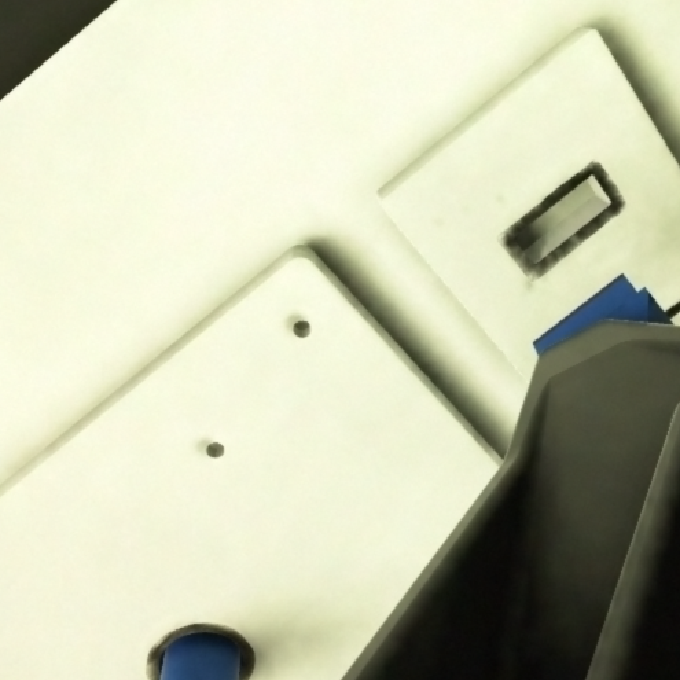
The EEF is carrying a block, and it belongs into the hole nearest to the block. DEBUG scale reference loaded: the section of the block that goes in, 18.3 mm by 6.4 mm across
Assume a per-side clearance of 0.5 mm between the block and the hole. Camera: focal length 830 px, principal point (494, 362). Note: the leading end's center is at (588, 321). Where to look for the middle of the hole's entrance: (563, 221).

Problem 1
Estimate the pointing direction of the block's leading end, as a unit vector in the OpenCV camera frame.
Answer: [-0.14, -0.46, 0.88]
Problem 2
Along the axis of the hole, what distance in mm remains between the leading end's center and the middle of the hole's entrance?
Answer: 30 mm
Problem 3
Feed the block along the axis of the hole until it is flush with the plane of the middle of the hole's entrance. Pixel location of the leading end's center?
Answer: (537, 269)
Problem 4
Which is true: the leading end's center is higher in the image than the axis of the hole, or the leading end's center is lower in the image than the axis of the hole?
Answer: Lower
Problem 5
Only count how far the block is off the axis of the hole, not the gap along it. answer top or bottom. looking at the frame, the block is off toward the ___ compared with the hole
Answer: bottom
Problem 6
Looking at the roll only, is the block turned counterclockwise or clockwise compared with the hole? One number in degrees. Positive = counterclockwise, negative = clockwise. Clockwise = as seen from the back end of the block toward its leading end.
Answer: 2.7
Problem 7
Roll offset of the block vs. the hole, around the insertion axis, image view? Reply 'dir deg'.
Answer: ccw 2.7
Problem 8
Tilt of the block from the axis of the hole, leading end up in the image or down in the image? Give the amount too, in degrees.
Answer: 4.0° up
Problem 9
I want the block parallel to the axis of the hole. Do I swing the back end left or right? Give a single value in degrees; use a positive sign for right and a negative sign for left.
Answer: 5.4
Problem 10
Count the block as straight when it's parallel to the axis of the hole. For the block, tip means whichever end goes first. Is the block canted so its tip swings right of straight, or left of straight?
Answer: Right
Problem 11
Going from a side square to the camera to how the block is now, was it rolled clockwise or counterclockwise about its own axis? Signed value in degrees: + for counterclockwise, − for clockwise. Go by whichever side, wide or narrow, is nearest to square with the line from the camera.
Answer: 8.9
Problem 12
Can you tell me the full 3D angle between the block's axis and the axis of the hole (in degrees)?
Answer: 6.7
